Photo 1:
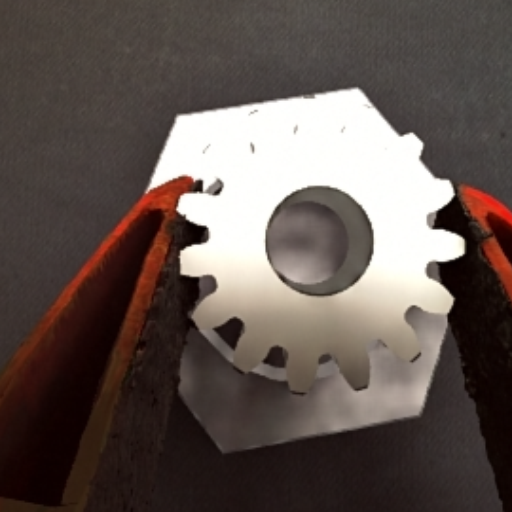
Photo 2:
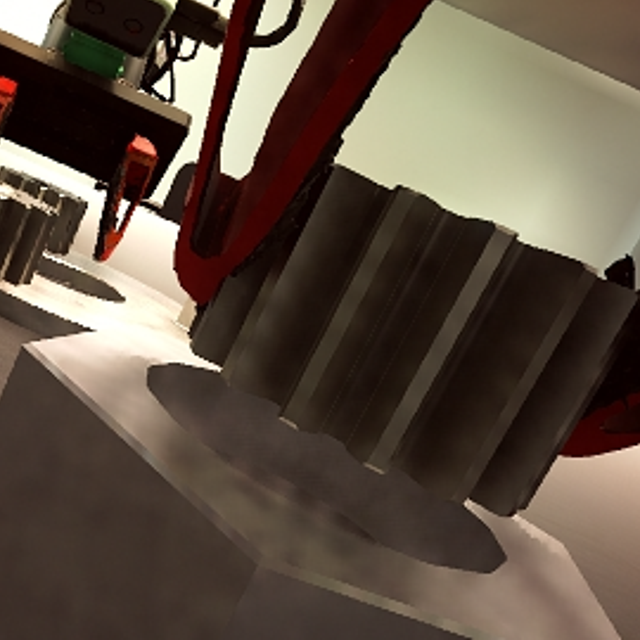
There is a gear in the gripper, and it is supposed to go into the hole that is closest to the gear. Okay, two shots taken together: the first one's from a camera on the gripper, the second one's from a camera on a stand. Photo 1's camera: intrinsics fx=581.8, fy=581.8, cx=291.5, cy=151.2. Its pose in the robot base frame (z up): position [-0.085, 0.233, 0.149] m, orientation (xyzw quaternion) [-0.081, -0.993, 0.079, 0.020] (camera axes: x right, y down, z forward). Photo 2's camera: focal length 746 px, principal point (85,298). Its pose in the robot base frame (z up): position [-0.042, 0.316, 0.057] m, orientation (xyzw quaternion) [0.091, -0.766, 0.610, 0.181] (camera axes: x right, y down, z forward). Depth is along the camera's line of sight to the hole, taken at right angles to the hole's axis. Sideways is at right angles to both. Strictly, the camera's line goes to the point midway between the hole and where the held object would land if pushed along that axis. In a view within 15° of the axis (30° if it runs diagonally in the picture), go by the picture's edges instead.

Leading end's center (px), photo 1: (307,242)
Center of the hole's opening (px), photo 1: (294,260)
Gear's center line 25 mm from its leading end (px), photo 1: (319,239)
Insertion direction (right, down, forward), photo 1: [-0.03, 0.16, 0.99]
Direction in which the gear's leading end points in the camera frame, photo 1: [-0.04, 0.17, 0.99]
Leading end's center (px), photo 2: (342,413)
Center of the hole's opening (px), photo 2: (314,449)
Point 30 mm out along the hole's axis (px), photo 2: (435,217)
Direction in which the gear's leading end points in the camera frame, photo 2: [-0.40, 0.90, 0.18]
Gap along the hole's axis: 4.7 mm
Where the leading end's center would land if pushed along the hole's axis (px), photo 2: (325,446)
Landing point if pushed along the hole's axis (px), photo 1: (306,242)
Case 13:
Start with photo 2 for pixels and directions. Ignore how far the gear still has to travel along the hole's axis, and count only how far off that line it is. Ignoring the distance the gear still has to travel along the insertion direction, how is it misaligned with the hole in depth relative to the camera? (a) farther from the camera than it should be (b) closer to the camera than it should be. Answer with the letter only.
a
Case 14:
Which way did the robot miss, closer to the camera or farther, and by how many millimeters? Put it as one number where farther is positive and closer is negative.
+4.1 mm
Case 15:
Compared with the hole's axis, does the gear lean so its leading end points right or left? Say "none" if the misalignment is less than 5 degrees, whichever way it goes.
none
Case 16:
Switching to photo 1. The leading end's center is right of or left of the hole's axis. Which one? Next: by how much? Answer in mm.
Right, 2.3 mm
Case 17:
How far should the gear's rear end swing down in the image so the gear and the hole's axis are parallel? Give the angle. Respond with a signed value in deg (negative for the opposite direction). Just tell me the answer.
0
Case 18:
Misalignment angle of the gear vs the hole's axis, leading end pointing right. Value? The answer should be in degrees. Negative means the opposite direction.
-1
